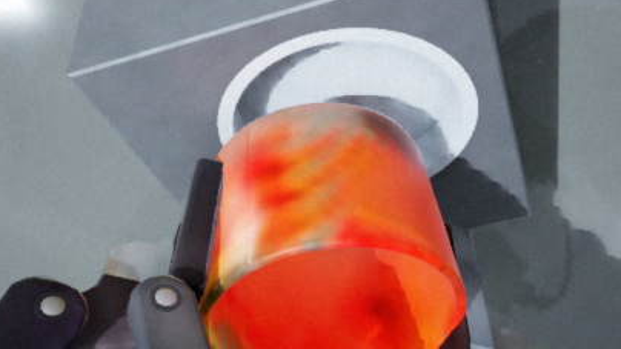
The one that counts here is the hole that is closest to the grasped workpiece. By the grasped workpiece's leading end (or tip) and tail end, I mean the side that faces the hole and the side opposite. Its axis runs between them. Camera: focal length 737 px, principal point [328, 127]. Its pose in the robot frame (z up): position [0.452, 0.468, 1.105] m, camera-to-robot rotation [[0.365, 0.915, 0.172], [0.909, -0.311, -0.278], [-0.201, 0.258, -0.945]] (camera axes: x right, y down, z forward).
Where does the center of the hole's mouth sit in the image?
[348, 126]
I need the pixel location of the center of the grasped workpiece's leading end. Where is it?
[316, 177]
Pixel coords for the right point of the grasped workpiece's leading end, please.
[420, 165]
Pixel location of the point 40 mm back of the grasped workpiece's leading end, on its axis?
[333, 313]
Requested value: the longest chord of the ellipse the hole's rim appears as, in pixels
231 px
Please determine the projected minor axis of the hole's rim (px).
152 px
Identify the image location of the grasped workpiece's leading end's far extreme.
[323, 242]
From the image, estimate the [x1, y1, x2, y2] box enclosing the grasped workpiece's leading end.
[210, 98, 419, 242]
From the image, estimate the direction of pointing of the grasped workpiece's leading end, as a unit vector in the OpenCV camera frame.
[-0.11, -0.68, 0.73]
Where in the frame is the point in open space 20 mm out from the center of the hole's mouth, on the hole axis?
[354, 192]
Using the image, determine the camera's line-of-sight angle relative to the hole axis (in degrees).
49 deg
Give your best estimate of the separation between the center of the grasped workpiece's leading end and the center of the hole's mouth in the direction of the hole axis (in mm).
5.5 mm
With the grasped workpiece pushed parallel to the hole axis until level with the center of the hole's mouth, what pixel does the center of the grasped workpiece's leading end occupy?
[315, 160]
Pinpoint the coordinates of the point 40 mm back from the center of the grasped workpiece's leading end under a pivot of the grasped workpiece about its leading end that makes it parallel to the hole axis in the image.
[324, 324]
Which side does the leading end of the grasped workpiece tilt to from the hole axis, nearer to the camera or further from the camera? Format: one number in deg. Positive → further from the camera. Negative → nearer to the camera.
6
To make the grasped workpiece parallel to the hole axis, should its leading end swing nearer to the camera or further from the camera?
nearer
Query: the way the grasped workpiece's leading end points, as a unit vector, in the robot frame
[-0.53, -0.09, -0.84]
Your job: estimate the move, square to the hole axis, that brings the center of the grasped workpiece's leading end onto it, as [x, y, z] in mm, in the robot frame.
[-6.7, 12.9, 5.0]
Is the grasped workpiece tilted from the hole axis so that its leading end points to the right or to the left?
left
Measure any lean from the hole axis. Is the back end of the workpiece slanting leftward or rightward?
It slants rightward.
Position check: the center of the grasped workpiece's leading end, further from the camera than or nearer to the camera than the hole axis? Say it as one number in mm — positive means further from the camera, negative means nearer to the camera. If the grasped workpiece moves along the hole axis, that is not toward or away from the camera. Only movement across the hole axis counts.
12.5
